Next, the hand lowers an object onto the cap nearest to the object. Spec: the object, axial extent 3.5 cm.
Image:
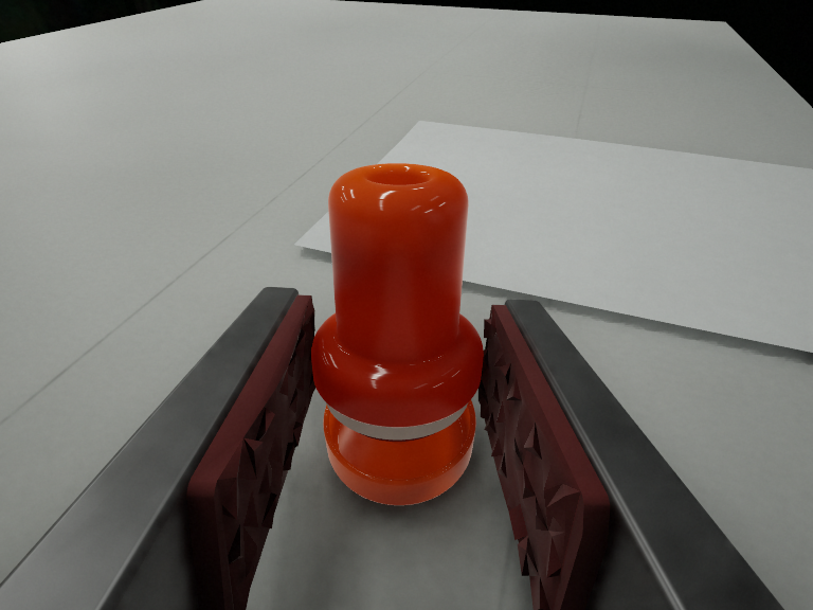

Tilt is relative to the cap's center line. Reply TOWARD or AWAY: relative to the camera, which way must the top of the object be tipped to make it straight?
TOWARD
